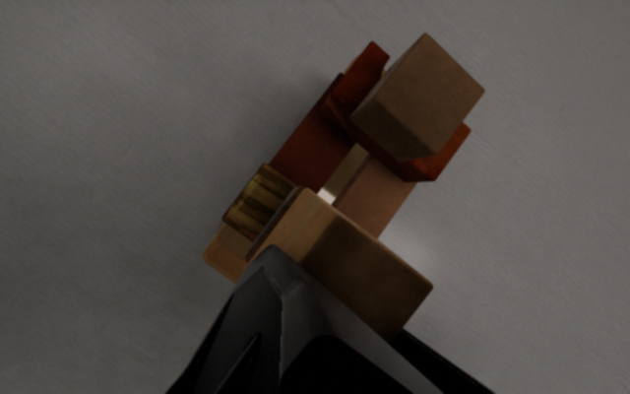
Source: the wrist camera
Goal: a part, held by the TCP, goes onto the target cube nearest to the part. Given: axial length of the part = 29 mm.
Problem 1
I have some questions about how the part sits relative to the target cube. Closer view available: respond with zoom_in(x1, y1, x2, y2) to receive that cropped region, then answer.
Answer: zoom_in(240, 140, 450, 350)
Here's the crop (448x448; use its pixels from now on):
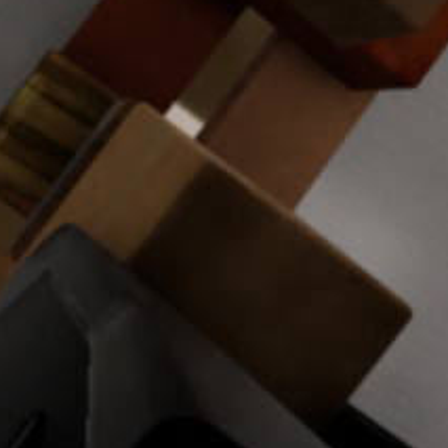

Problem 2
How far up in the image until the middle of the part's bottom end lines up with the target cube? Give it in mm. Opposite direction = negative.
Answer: 0

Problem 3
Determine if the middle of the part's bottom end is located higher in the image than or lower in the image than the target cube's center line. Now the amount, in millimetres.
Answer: 0 mm

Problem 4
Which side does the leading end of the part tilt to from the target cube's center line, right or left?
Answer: Left

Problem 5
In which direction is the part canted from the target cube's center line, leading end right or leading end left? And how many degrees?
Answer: Left, 6°

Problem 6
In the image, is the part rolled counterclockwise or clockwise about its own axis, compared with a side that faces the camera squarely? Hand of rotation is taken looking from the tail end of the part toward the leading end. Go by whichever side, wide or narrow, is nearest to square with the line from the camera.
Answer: Counterclockwise

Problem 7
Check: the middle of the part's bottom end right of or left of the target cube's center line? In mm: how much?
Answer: Right, 1 mm

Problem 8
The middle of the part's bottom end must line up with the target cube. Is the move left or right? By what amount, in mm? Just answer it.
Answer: Left, 1 mm

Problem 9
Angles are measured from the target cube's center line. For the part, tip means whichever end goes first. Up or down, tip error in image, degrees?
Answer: Up 12°

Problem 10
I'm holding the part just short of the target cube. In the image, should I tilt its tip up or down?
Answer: Down
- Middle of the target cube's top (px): (148, 233)
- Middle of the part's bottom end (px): (157, 242)
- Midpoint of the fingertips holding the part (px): (183, 288)
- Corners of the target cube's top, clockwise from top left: (128, 93), (282, 211), (167, 371), (5, 256)
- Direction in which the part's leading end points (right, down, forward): [-0.23, -0.21, 0.95]
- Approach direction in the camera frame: [-0.13, -0.01, 0.99]

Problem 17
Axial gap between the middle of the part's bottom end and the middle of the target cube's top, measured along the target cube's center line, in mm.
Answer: Unclear from nearly end-on: roughly 1 to 12 mm. A look from the side would help.
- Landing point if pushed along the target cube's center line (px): (151, 234)
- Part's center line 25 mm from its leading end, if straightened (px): (190, 293)
